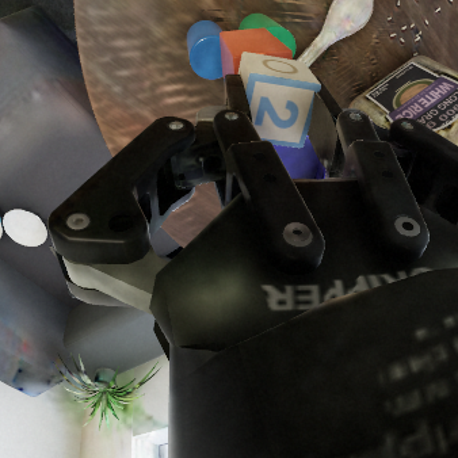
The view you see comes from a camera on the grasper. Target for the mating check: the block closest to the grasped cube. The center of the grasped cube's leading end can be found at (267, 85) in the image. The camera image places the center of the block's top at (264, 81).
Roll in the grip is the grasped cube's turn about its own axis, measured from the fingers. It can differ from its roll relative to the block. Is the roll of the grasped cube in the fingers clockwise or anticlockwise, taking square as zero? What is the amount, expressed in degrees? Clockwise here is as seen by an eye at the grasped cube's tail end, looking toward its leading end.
Clockwise, 8°
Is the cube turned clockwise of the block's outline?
Yes.
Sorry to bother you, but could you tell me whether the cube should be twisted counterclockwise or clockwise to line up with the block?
Counterclockwise
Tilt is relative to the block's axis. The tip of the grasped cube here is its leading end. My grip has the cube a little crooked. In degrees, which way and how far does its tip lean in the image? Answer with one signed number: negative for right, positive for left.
-4°
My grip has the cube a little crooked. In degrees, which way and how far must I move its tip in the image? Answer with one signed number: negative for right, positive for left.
4°
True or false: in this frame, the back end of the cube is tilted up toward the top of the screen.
False
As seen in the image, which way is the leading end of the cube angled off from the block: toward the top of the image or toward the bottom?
top
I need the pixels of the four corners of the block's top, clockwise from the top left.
(232, 55), (292, 49), (293, 106), (236, 112)
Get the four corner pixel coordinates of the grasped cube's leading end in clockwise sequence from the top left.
(242, 50), (304, 61), (289, 118), (230, 109)
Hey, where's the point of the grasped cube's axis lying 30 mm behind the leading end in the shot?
(278, 112)
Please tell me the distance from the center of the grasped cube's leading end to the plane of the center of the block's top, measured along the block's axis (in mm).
5 mm
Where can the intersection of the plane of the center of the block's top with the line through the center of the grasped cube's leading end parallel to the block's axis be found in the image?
(264, 82)
